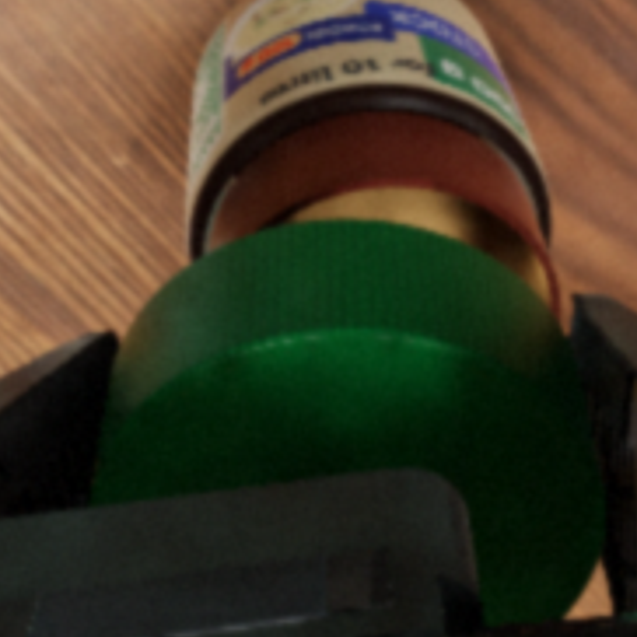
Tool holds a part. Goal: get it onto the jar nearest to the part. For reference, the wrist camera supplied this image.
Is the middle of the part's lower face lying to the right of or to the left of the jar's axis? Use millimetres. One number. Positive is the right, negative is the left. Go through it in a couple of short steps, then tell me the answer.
Leading end at [344, 413], jar at [385, 326]
Gap along the axis ≈ 29.4 mm
Pushed straight on, it lands at [329, 287]
Its miss has a component of 50.1 px to the left
Scale that way ≈ 6.06 px/mm
Offset = 50.1 / 6.06 = 8.3 mm
Final answer: -8.3
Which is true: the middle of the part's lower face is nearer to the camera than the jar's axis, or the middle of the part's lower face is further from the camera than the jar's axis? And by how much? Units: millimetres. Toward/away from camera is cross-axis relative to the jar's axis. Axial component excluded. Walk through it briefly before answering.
Leading end at [344, 413], jar at [385, 326]
Gap along the axis ≈ 29.4 mm
Pushed straight on, it lands at [329, 287]
Its miss has a component of 46.8 px nearer to the camera
Scale that way ≈ 4.78 px/mm
Offset = 46.8 / 4.78 = 9.8 mm
Final answer: 9.8 mm nearer
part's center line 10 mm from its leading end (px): [345, 463]
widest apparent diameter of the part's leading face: 470 px
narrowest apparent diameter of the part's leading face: 359 px
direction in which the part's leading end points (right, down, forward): [0.00, -0.48, 0.88]
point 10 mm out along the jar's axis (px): [392, 366]
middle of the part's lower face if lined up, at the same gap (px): [407, 454]
